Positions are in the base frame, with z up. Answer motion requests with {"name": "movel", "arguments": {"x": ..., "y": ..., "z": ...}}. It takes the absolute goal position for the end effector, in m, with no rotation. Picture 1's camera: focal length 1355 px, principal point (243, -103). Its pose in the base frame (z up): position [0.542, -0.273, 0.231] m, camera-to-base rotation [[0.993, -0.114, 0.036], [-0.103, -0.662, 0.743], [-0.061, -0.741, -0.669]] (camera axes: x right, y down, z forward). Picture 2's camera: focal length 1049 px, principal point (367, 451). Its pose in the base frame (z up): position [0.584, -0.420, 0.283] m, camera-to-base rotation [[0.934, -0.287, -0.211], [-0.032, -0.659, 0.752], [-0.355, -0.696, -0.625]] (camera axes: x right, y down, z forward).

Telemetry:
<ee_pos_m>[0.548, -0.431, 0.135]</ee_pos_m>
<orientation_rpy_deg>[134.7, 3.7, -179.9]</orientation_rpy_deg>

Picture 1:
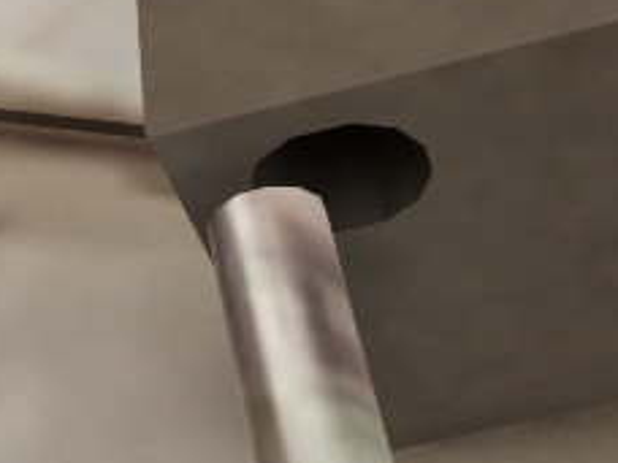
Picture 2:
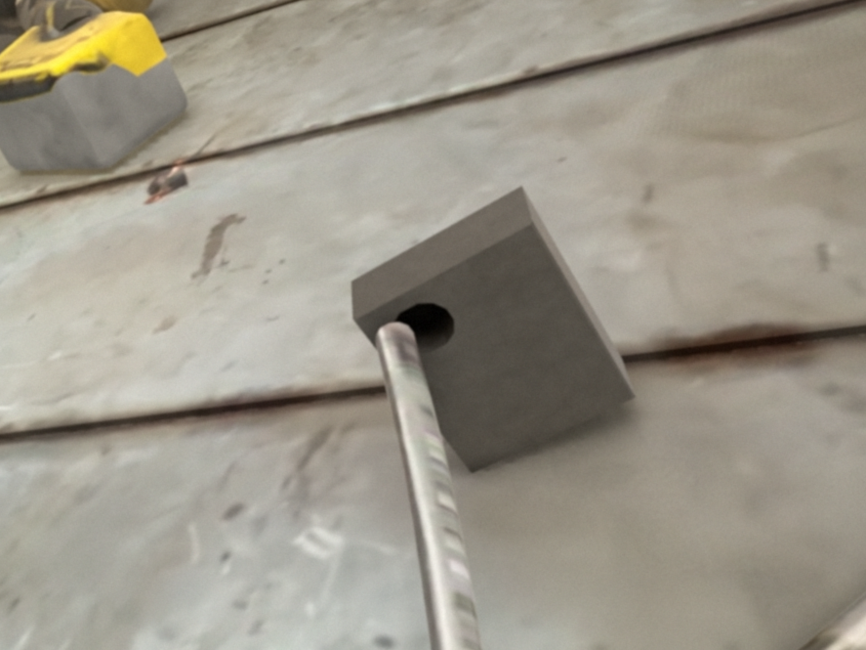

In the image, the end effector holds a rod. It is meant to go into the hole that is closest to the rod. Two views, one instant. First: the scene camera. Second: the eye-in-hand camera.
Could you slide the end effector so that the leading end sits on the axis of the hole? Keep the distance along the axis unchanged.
{"name": "movel", "arguments": {"x": 0.554, "y": -0.431, "z": 0.131}}
